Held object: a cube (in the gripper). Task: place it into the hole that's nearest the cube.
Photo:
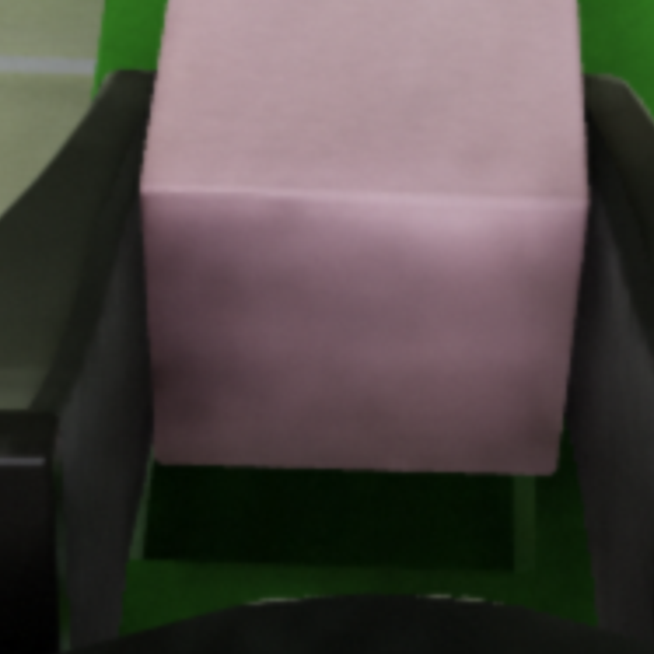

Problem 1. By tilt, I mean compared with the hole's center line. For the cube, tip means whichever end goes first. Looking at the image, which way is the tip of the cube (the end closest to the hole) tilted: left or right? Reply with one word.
right
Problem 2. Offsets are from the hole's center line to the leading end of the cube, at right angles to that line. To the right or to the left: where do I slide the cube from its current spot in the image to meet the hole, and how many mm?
To the left, 2 mm
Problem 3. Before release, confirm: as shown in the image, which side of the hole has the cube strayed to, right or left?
Right
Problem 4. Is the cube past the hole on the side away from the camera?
Yes
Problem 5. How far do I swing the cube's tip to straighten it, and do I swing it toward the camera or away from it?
10°, away from the camera
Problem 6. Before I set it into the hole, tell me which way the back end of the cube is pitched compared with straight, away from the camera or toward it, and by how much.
Away from the camera by 10°
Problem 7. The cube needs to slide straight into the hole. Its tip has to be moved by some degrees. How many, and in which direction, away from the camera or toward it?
10 degrees, away from the camera.
